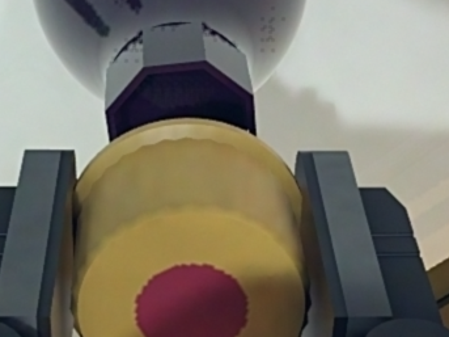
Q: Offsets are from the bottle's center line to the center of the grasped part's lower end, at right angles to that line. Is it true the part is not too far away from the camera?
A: Yes
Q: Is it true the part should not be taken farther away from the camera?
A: No
